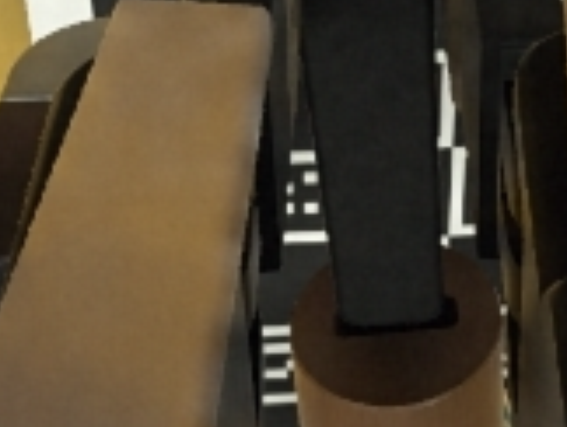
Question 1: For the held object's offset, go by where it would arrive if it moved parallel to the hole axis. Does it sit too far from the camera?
No.
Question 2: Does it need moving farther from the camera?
Yes.
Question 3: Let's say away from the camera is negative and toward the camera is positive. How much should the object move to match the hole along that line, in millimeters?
-2.8 mm
